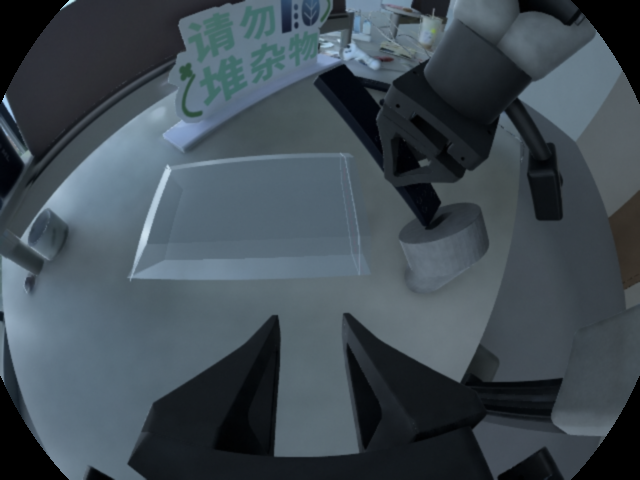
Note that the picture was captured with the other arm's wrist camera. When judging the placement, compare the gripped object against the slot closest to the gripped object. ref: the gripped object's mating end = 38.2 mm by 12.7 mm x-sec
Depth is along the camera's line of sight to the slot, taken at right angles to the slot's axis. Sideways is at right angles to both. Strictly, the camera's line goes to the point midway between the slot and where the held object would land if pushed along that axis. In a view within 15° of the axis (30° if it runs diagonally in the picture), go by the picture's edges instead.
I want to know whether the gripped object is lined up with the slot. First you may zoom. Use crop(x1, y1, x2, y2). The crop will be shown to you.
crop(340, 70, 520, 250)
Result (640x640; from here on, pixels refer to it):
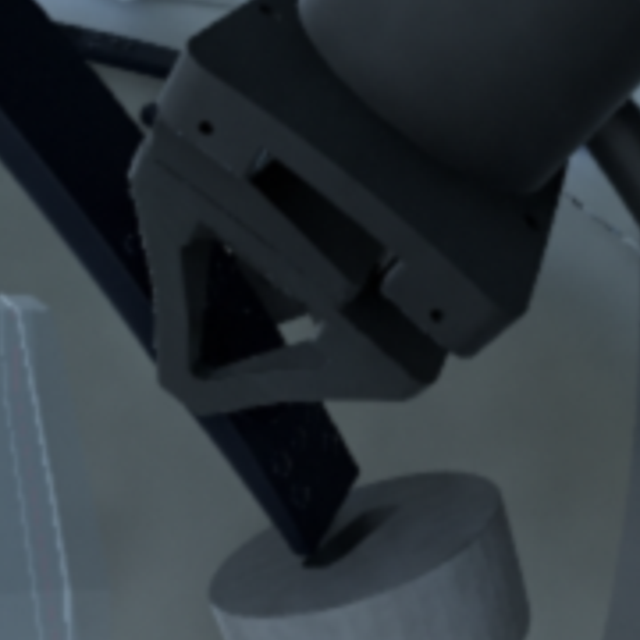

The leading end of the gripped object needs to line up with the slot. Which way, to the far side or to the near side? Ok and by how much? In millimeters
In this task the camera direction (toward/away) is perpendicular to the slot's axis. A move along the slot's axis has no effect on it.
Can't tell exactly from this view: probably between 14.0 mm to the near side and 0.0 mm. A closer look or another angle would help.

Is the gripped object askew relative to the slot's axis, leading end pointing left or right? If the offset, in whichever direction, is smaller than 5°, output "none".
Right

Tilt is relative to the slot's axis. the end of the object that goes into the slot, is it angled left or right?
right

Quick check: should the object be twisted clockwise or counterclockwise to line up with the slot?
clockwise

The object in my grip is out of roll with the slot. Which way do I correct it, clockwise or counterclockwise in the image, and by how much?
Clockwise, by 6°.

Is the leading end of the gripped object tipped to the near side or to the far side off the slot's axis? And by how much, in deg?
Far side, 12°
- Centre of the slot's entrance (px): (351, 535)
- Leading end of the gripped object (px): (327, 514)
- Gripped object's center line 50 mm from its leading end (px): (240, 374)
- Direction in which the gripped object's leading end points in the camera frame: [0.64, 0.71, 0.30]
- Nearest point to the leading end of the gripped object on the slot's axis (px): (344, 515)
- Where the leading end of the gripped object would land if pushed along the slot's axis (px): (334, 534)
